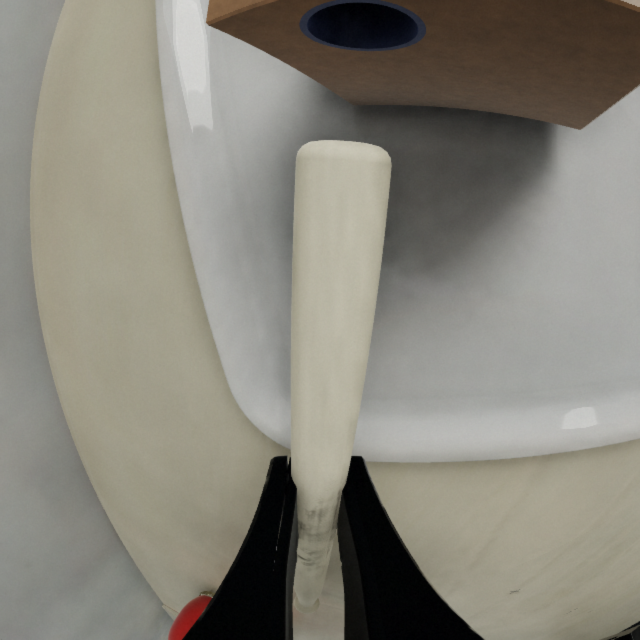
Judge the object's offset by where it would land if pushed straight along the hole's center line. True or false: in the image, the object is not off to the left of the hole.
False

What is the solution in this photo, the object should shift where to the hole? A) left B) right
B

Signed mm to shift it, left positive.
-2 mm

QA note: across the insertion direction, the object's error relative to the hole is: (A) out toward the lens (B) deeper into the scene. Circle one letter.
B

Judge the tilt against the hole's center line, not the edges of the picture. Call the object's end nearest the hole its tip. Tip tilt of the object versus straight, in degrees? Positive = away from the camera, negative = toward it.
-4.2°

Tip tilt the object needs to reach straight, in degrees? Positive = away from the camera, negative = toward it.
+4.2°
